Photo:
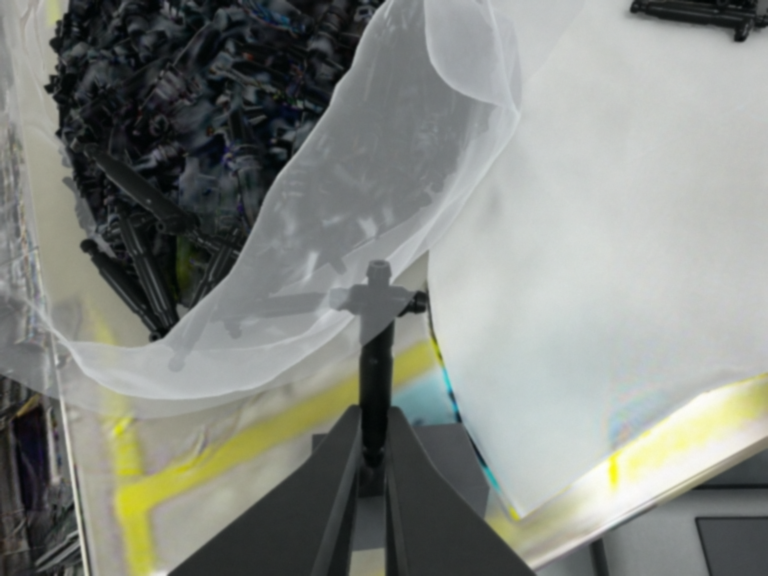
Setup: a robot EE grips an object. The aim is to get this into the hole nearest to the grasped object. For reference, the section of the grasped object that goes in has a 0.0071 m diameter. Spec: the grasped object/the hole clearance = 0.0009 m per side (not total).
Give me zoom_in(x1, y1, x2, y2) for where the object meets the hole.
zoom_in(300, 370, 460, 530)
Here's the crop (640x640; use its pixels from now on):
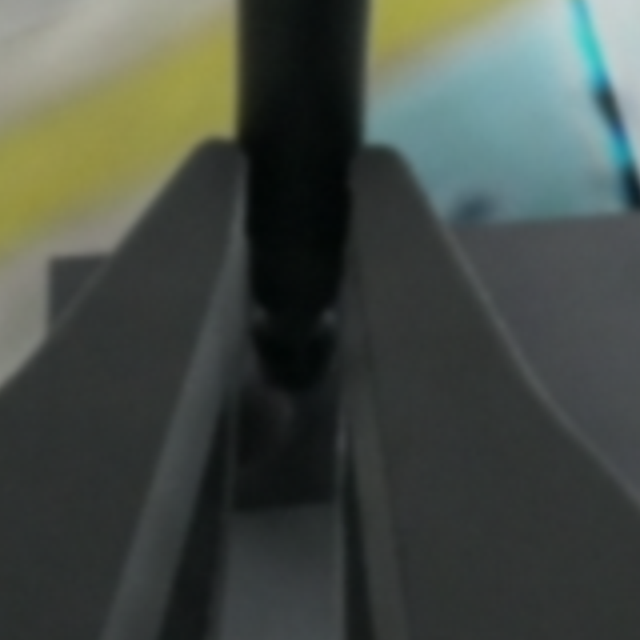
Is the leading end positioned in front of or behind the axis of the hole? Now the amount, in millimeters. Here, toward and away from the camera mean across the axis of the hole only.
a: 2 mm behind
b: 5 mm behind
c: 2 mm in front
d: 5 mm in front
a
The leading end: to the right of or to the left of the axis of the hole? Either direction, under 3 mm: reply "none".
right
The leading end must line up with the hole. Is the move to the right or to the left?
left
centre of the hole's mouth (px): [222, 411]
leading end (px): [293, 371]
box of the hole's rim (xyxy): [155, 358, 290, 468]
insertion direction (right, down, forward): [-0.02, 0.91, 0.42]
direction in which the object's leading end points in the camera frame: [-0.03, 0.91, 0.42]
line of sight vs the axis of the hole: 42°
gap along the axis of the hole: 2 mm
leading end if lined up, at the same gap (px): [222, 392]
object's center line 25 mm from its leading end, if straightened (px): [297, 71]
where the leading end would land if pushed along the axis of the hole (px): [292, 389]
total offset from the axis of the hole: 5 mm
